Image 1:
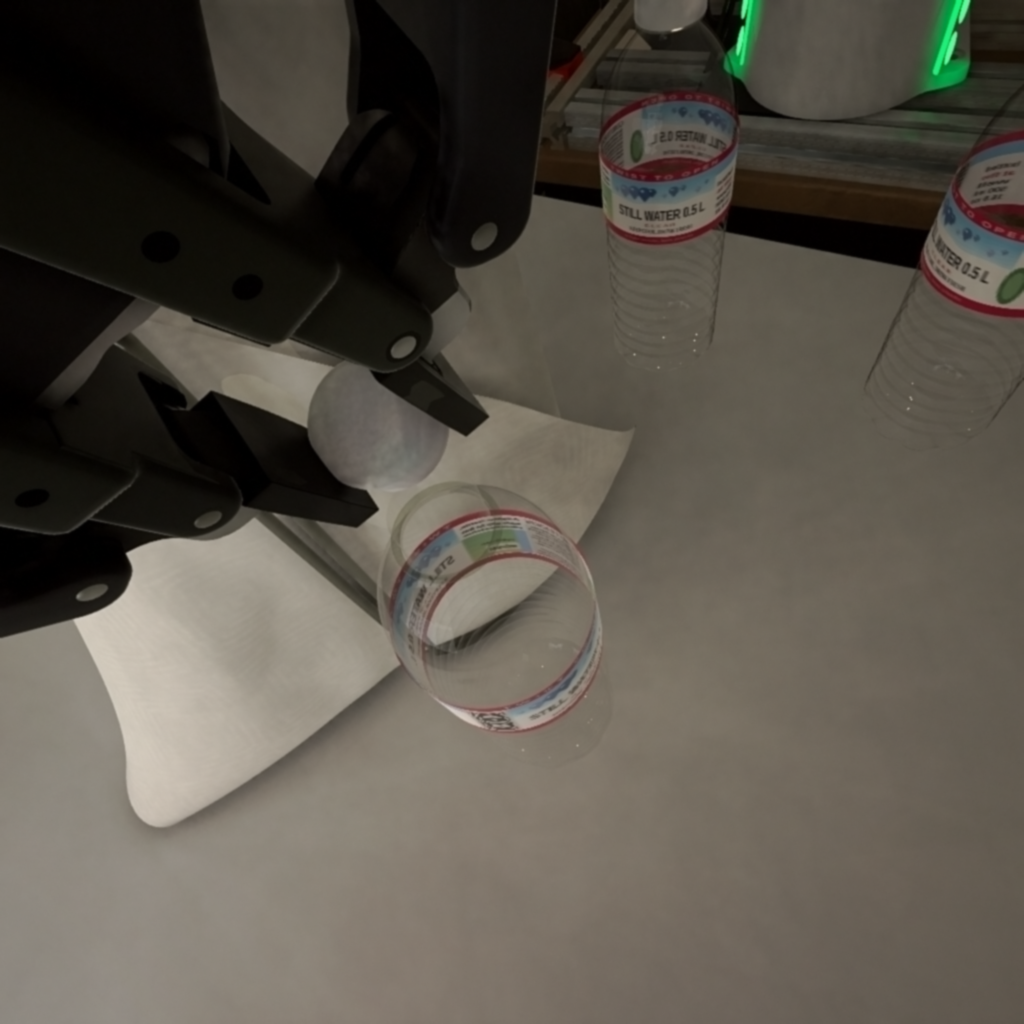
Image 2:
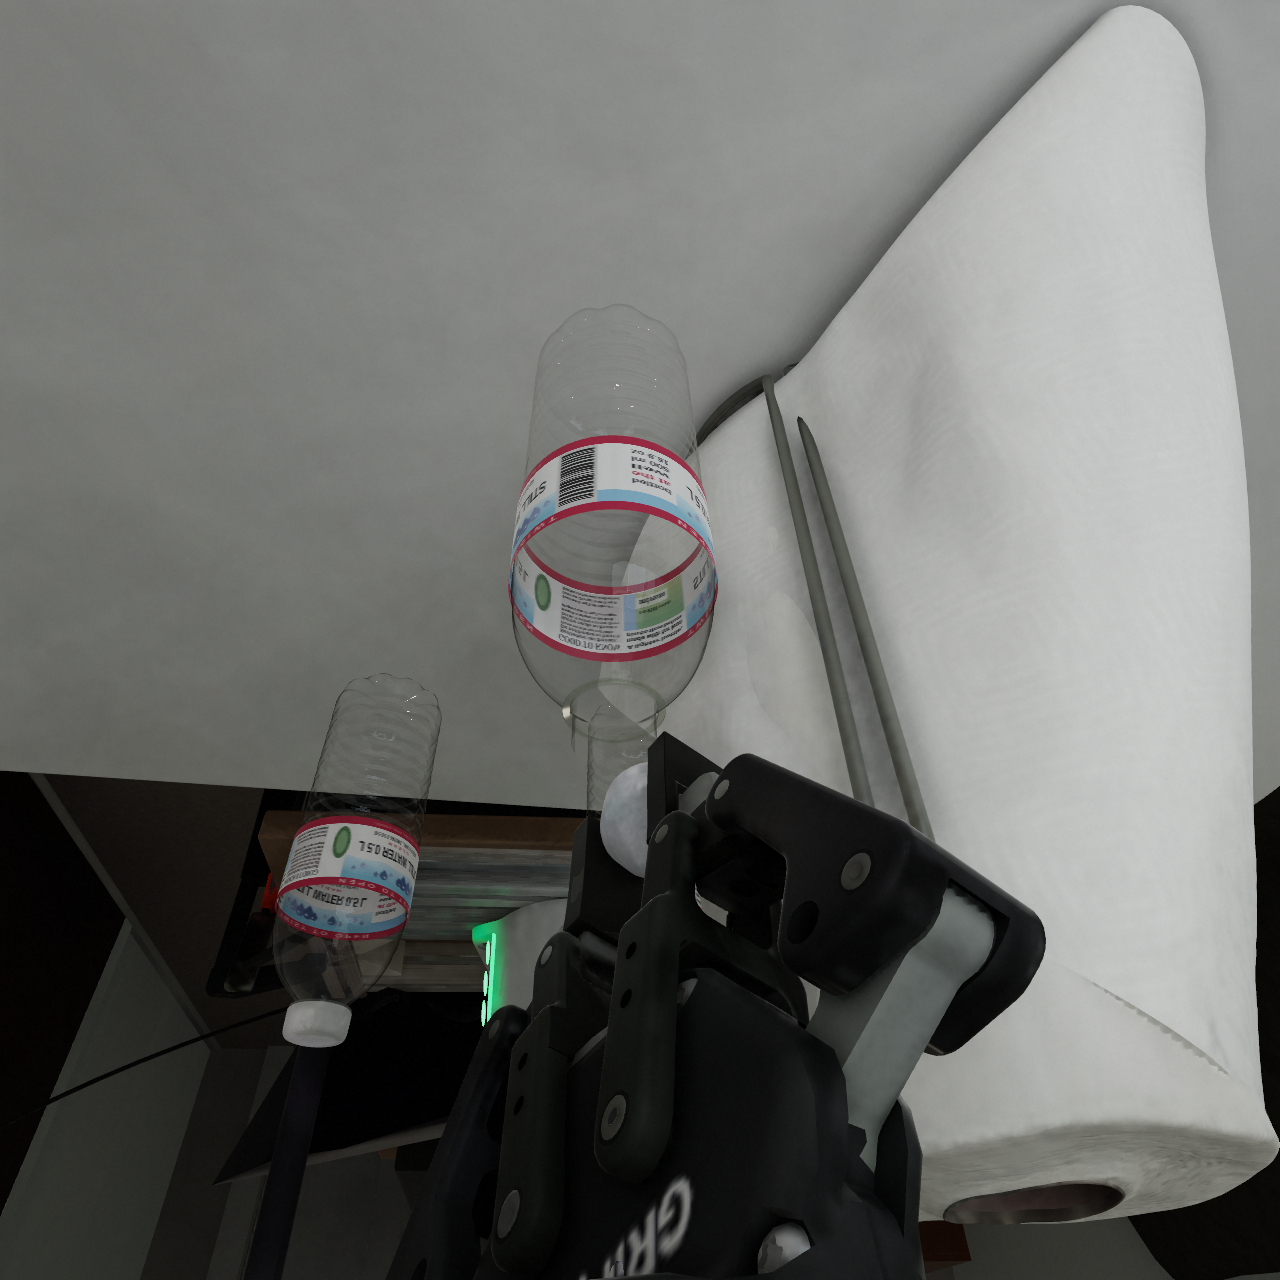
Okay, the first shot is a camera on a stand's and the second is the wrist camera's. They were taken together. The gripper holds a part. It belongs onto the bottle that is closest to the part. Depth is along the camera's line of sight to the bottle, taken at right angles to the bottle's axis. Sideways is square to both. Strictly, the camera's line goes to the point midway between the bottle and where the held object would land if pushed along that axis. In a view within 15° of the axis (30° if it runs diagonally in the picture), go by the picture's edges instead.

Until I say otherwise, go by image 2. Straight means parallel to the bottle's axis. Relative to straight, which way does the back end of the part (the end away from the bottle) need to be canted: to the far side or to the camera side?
Far side
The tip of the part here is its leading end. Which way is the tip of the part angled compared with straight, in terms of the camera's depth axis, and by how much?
Away from the camera, 29°
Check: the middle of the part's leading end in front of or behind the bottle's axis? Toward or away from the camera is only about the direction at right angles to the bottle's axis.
Behind
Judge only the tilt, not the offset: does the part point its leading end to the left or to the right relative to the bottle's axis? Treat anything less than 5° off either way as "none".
Right
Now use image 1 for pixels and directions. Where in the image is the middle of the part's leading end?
(389, 428)
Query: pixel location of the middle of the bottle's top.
(433, 508)
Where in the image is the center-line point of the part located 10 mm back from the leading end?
(368, 421)
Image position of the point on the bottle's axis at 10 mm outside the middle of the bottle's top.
(419, 485)
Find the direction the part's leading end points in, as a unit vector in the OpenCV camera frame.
[0.23, 0.00, 0.97]
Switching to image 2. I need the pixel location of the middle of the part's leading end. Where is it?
(659, 809)
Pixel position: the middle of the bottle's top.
(614, 744)
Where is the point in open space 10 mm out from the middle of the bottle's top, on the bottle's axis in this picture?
(614, 776)
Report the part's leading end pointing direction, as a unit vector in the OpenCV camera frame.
[0.10, -0.32, 0.94]
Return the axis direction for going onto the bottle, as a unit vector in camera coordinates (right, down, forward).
[-0.03, -0.73, 0.68]
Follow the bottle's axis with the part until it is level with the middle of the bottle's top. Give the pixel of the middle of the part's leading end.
(656, 765)
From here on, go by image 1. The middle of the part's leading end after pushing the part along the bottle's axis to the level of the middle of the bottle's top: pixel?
(409, 463)
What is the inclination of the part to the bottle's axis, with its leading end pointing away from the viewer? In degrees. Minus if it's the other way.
24
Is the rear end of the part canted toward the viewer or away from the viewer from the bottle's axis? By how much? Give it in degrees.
Toward, 24°
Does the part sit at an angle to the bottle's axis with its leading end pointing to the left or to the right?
Right
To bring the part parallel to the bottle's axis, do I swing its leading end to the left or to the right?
Left
